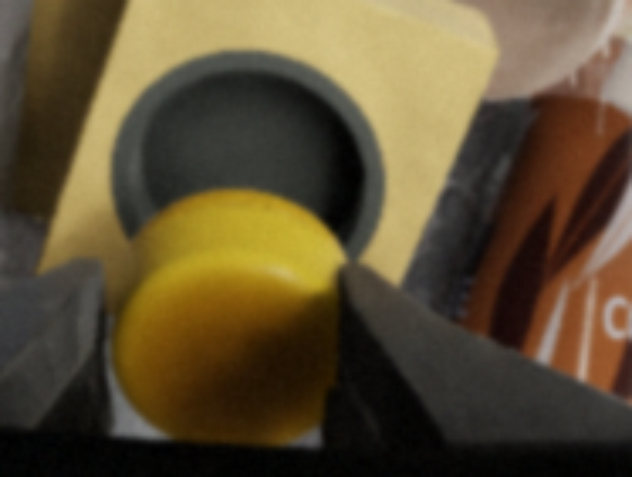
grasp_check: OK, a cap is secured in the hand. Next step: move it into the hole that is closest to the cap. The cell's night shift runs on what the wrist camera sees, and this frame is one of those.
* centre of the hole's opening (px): [246, 184]
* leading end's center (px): [235, 291]
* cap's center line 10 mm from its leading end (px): [233, 334]
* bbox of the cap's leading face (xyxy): [118, 188, 351, 385]
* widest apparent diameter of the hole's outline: 237 px
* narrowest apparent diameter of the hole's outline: 220 px
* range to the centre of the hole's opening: 18.4 cm
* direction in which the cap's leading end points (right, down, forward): [-0.03, -0.32, 0.95]
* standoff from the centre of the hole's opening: 17.5 mm
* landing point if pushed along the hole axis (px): [246, 240]

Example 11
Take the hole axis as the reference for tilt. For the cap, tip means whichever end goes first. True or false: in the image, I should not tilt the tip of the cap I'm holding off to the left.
True

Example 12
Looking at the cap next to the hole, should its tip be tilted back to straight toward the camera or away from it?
Its tip should be tilted back away from the camera.

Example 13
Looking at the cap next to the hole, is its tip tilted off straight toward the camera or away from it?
Its tip is tilted off toward the camera.

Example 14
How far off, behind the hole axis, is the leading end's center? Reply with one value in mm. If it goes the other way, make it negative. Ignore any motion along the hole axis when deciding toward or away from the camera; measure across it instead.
8.3

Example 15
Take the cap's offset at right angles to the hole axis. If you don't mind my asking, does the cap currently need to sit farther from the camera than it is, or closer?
closer
